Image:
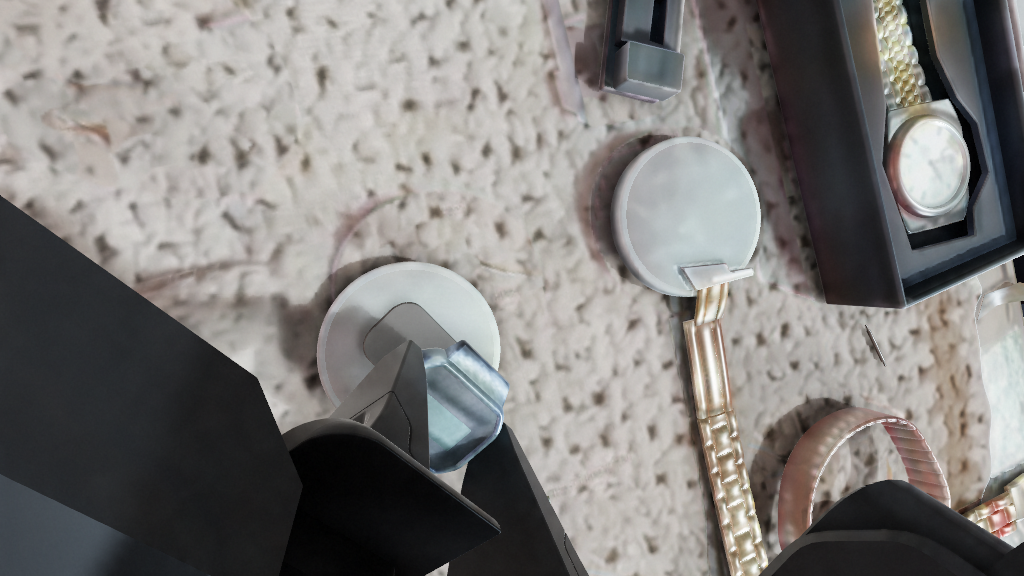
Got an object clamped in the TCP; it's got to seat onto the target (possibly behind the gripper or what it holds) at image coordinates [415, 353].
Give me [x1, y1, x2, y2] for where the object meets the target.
[330, 220, 620, 510]
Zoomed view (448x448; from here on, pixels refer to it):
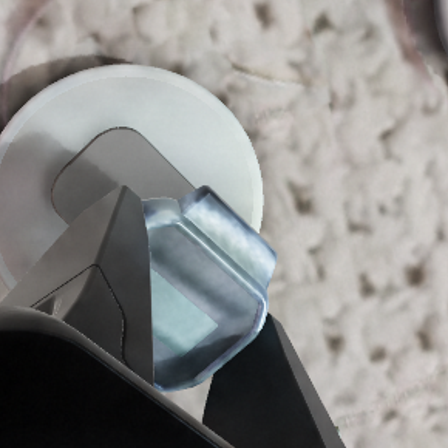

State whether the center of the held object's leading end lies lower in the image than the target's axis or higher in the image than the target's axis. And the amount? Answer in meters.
Lower, 0.0115 m

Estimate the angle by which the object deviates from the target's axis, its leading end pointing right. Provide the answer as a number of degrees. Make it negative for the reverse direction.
-2

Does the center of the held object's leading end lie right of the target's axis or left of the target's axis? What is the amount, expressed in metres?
Right, 0.0031 m

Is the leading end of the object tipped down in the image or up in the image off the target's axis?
Up
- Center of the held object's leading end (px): (160, 285)
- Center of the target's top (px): (132, 205)
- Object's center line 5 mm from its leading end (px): (165, 302)
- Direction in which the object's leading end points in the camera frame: [-0.28, -0.39, 0.88]

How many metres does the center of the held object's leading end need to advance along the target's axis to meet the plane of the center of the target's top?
Can't tell exactly when looking along the axis: roughly 0.0180 to 0.0370 m. A side view would help.
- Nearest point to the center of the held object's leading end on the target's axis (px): (142, 221)
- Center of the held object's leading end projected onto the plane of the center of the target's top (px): (148, 262)
